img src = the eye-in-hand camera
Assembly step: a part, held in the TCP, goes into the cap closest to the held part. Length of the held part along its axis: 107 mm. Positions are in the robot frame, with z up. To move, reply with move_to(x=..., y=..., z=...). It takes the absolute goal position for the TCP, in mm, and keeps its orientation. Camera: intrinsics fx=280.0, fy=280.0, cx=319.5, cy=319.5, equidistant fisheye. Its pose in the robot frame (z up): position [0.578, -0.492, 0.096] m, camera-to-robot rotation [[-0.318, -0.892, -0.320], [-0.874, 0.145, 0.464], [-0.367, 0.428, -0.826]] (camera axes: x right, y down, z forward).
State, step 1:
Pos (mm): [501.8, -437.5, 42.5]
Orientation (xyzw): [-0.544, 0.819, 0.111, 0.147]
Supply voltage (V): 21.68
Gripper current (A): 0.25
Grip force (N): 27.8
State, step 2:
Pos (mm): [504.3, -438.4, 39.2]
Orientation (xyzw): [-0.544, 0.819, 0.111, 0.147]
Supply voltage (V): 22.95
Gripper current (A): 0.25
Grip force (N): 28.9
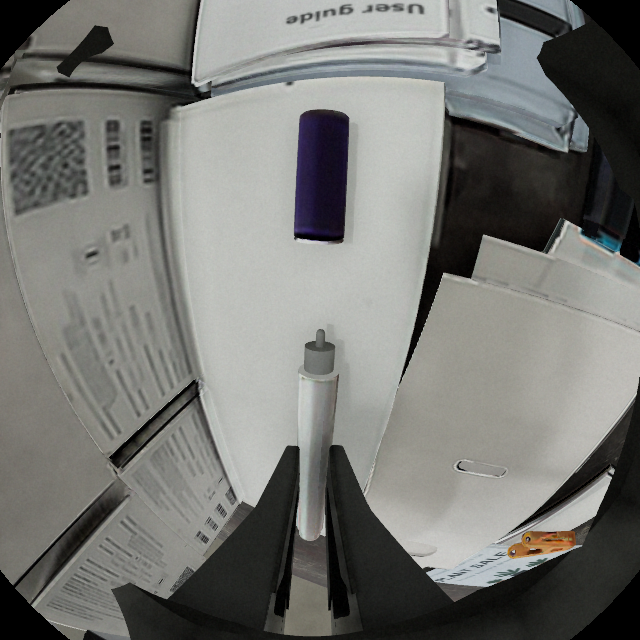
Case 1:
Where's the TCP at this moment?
[504.3, -438.4, 39.2]
